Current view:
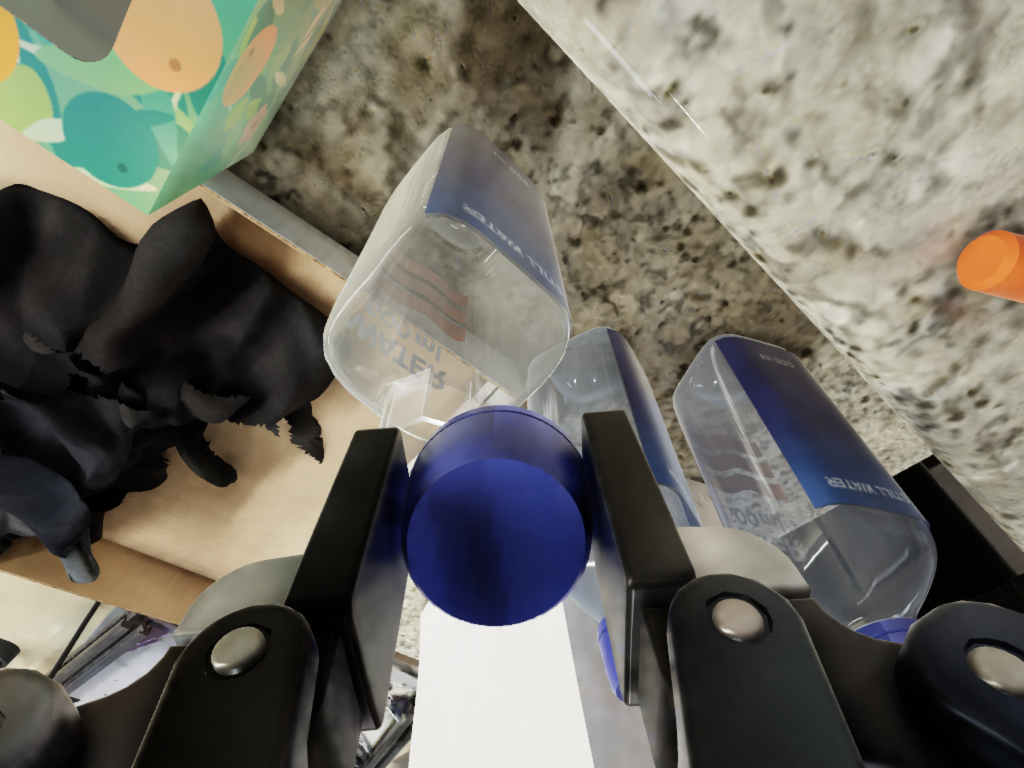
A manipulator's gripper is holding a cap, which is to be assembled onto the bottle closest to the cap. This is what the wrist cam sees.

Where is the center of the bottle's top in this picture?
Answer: [429, 461]

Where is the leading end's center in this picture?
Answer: [499, 490]

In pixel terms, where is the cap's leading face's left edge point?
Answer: [410, 482]

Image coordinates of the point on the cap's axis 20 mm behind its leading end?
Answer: [495, 540]

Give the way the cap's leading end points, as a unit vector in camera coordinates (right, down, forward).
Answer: [0.00, -0.16, 0.99]

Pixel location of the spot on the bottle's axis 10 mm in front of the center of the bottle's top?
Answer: [424, 495]

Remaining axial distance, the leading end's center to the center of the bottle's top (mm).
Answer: 19.3 mm

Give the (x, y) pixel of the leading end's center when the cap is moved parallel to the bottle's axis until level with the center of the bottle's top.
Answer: [499, 419]

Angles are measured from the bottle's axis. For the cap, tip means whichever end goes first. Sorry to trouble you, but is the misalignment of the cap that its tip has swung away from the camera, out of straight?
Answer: Yes

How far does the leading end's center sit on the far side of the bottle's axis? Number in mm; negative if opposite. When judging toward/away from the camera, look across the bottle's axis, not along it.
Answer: -13.5

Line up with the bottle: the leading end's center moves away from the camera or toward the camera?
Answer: Away

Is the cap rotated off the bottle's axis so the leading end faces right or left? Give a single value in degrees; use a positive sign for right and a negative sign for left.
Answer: 4
